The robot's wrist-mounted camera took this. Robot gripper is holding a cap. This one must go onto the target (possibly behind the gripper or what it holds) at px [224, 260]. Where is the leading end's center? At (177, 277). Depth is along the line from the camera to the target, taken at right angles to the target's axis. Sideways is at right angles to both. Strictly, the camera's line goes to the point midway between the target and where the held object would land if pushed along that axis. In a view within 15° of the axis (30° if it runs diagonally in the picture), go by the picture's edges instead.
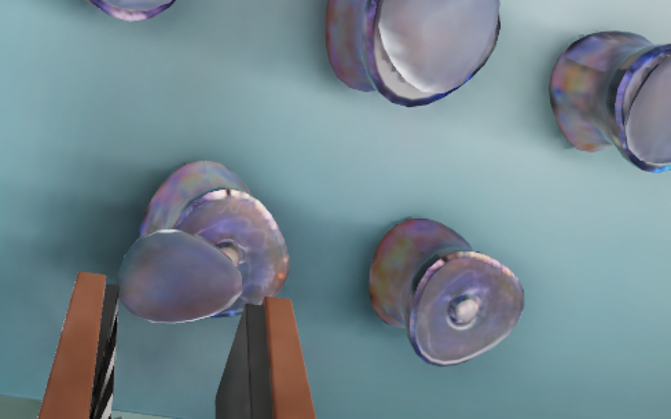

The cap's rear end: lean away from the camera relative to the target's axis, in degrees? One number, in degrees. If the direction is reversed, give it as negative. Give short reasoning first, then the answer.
Leading end at (177, 277)
10 mm back along its center line: (176, 323)
If it were straight, that would be at (188, 301)
The difference has a component of 15.9 px further from the camera
At about 6.05 px/mm, that's 15.9 / 6.05 = 2.6 mm
Its rear end leans asin(2.6 / 10) = 15° that way, so its leading end points nearer to the camera
So: 15
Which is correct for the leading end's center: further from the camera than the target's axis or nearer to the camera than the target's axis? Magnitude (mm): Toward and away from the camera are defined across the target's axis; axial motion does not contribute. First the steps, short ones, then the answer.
Leading end at (177, 277), target at (224, 260)
Gap along the axis ≈ 6.1 mm
Pushed straight on, it lands at (171, 264)
Its miss has a component of 22.6 px nearer to the camera
Scale that way ≈ 5.51 px/mm
Offset = 22.6 / 5.51 = 4.1 mm
So: Nearer, 4.1 mm
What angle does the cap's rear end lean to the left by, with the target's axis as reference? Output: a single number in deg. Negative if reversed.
19
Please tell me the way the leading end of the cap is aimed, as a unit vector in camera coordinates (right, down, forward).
[-0.01, -0.70, 0.71]
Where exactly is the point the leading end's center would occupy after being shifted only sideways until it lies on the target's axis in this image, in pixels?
(232, 273)
